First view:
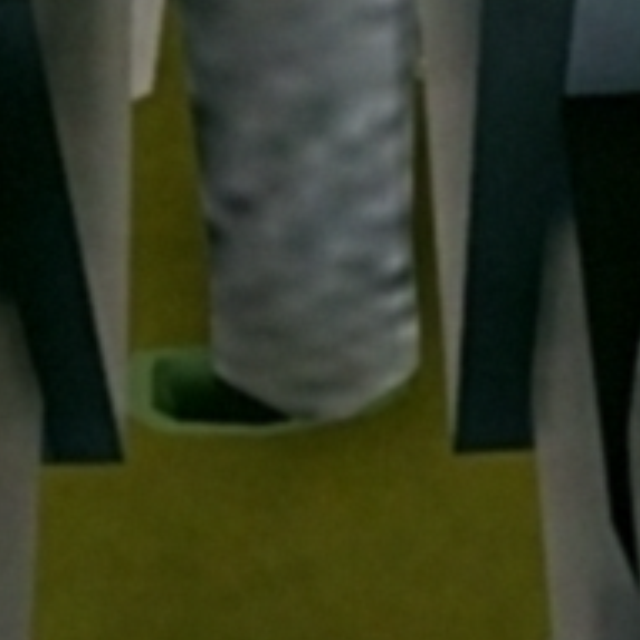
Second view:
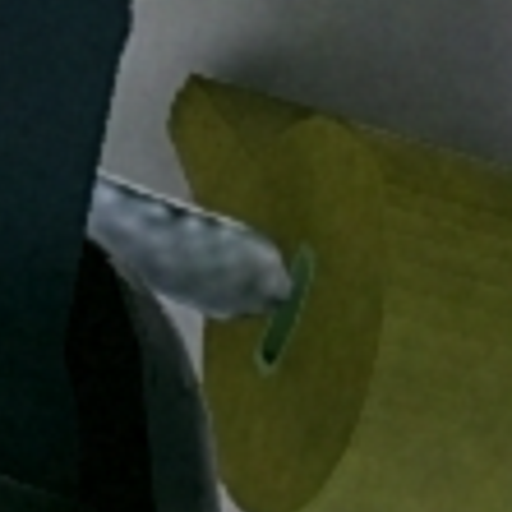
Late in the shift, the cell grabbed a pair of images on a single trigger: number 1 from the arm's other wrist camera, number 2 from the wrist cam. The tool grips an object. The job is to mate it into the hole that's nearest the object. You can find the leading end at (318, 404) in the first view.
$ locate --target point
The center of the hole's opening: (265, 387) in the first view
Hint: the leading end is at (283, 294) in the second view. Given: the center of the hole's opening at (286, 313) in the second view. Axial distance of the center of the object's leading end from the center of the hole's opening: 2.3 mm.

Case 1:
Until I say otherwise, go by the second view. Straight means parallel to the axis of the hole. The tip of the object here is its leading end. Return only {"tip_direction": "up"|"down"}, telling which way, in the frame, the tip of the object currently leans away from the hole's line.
{"tip_direction": "down"}
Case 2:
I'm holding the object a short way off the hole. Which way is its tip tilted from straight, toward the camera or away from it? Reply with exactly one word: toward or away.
away
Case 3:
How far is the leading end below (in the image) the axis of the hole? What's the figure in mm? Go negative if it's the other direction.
-1.6
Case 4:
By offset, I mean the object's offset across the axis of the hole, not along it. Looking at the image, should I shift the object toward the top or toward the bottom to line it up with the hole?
Shift it toward the bottom of the image.
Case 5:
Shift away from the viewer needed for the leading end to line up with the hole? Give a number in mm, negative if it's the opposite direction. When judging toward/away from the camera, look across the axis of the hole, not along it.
3.5
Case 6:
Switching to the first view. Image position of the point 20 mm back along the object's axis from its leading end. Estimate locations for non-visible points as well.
(309, 219)
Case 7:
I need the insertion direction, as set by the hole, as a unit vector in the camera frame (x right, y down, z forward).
[0.15, 0.52, 0.84]
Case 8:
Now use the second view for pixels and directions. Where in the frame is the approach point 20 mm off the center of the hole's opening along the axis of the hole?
(96, 260)
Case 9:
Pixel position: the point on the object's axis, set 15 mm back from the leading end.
(151, 242)
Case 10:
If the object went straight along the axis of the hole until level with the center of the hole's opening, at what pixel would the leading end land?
(305, 300)
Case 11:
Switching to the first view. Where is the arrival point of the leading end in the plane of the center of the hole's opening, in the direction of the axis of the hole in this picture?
(326, 425)
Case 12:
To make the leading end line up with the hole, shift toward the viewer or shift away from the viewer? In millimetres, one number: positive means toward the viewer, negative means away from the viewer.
-3.2
